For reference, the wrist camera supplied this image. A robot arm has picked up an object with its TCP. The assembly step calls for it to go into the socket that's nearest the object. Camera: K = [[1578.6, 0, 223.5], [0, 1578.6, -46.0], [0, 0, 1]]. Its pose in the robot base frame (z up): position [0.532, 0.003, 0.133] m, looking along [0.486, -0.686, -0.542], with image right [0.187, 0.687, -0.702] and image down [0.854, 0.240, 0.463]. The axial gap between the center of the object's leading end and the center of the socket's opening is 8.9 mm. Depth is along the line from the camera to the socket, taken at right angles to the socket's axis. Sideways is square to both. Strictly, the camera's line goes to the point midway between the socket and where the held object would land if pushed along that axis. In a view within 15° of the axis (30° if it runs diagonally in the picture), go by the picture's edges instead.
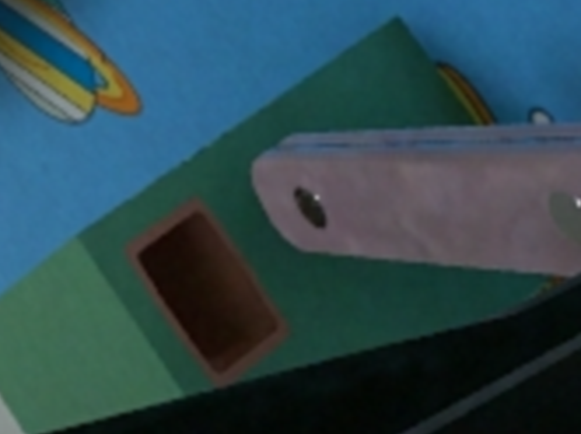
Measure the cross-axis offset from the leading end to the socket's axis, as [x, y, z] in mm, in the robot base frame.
[3.2, 2.9, 11.1]
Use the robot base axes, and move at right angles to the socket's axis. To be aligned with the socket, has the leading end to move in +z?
yes
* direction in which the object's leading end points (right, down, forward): [-0.45, 0.12, 0.89]
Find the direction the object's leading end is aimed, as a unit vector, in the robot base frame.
[0.45, -0.89, -0.11]
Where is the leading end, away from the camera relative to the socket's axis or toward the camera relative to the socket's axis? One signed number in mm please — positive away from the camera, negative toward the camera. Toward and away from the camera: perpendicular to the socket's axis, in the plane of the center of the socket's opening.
10.6
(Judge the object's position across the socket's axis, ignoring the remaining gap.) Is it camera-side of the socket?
No.
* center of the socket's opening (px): (208,291)
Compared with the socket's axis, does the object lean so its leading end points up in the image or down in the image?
up
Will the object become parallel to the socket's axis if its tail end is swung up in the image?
yes
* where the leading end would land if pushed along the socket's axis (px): (250,211)
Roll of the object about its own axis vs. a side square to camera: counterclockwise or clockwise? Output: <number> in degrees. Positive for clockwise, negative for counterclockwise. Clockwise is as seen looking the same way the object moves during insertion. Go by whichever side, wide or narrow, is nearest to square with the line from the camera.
-32
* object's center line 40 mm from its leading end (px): (477,196)
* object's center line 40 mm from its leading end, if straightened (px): (448,83)
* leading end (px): (280,192)
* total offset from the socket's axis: 11.9 mm
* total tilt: 16 deg
